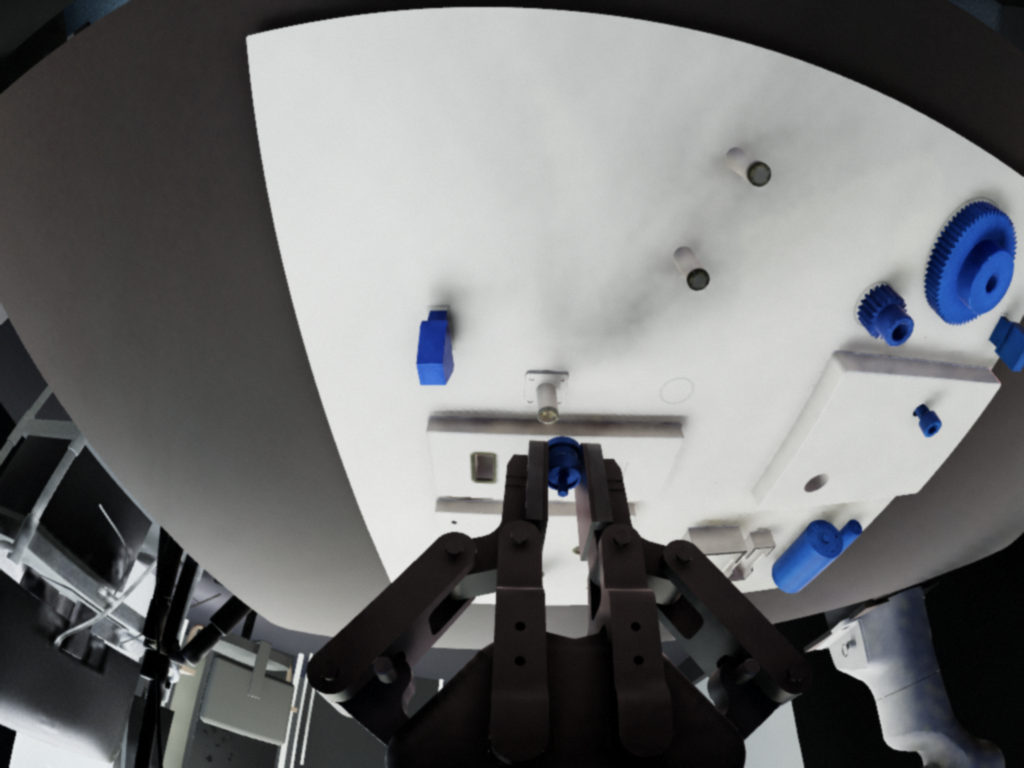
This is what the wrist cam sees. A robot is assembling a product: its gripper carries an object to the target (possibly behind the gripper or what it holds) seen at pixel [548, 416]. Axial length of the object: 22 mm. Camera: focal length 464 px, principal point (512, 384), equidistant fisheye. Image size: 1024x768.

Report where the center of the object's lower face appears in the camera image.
(561, 448)
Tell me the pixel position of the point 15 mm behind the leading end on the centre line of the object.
(563, 478)
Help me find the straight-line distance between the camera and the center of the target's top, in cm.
18.0 cm
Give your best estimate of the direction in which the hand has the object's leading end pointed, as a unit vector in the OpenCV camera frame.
[0.05, -0.59, 0.81]
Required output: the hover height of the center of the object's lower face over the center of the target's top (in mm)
14.0
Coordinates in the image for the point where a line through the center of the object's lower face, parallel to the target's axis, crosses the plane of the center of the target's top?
(559, 421)
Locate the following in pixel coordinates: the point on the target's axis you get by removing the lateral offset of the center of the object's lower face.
(549, 444)
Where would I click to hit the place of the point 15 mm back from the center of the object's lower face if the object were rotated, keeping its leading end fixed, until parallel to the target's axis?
(564, 481)
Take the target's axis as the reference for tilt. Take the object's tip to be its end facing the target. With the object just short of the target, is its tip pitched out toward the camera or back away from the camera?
Back away from the camera
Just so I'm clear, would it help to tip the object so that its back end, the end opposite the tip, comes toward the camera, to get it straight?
No
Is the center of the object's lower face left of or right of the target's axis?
right
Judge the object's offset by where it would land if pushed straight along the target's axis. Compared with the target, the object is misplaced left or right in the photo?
Right
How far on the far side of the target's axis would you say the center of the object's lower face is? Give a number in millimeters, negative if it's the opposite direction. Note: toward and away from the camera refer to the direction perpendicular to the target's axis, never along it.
+3.2
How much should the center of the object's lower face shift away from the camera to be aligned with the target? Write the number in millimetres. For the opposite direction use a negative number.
-3.2
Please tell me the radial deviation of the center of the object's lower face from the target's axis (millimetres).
5.3
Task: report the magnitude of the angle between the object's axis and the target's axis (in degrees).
6
